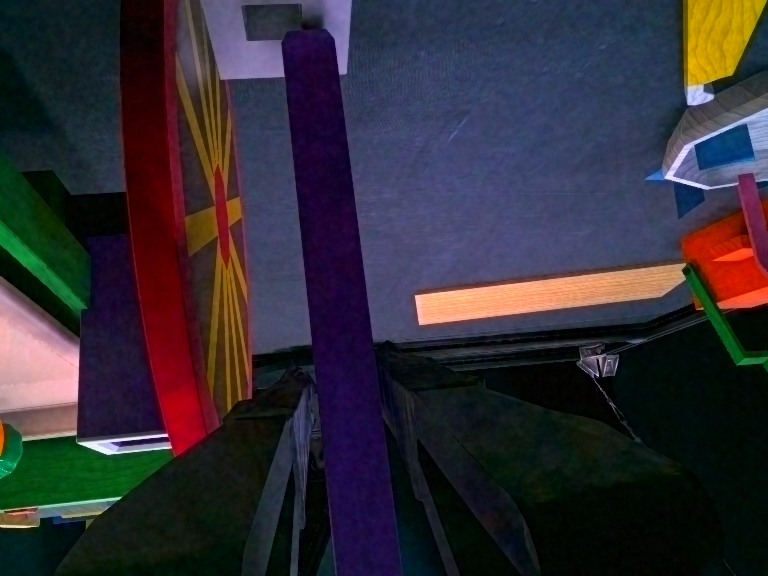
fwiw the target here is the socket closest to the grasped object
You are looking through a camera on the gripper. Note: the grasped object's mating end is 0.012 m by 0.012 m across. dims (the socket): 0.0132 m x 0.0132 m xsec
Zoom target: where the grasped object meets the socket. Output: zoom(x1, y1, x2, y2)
zoom(140, 0, 420, 280)
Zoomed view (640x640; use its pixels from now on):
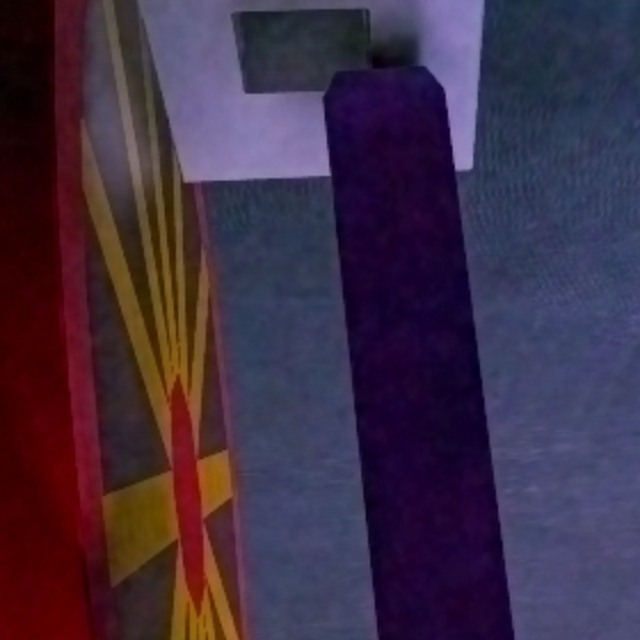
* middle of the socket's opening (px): (304, 52)
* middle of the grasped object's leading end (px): (382, 94)
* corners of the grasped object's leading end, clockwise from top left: (328, 66), (431, 59), (432, 120), (335, 127)
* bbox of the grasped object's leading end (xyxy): [328, 59, 432, 127]
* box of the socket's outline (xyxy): [230, 7, 372, 94]
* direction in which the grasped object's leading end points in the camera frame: [-0.13, -0.96, 0.27]
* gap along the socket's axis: 2.9 mm
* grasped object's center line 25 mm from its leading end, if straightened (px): (401, 318)
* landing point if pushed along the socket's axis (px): (380, 69)
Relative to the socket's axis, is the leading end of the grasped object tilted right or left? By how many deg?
1 degree left
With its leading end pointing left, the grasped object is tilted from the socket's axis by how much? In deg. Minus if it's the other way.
1
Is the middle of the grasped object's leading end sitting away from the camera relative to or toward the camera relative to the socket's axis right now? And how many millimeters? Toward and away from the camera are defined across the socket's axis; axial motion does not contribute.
3.3 mm away
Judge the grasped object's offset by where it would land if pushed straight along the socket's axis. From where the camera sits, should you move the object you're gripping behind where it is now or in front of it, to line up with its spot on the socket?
In front
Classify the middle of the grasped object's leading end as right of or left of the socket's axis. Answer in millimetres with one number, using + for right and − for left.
7.4
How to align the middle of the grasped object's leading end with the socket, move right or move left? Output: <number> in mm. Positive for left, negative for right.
7.4
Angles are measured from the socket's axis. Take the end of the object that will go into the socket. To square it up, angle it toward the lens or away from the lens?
Toward the lens
